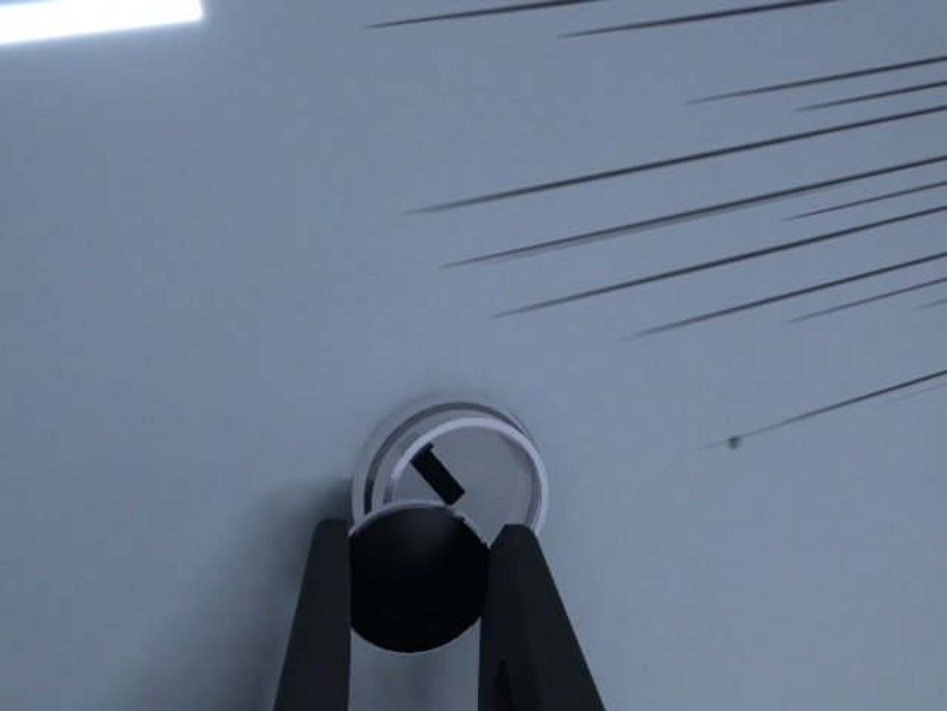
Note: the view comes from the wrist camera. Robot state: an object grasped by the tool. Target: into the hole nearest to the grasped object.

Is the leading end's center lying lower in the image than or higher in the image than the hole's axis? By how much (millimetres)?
3.0 mm lower

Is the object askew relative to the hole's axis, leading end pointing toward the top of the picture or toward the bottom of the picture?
up

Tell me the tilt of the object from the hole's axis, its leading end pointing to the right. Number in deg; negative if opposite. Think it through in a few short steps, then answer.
Leading end at (411, 570)
10 mm back along its center line: (421, 606)
If it were straight, that would be at (439, 600)
The difference has a component of 17.4 px to the left
At about 8.13 px/mm, that's 17.4 / 8.13 = 2.1 mm
Its back end leans asin(2.1 / 10) = 12° that way, so its leading end points to the right
=> 12

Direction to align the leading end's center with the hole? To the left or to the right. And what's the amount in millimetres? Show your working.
Leading end at (411, 570), hole at (468, 504)
Gap along the axis ≈ 13.6 mm
Pushed straight in, it lands at (379, 537)
Its miss has a component of 89.3 px to the left
Scale that way ≈ 6.78 px/mm
Offset = 89.3 / 6.78 = 13.2 mm
=> 13.2 mm right

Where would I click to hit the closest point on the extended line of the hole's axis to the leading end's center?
(507, 534)
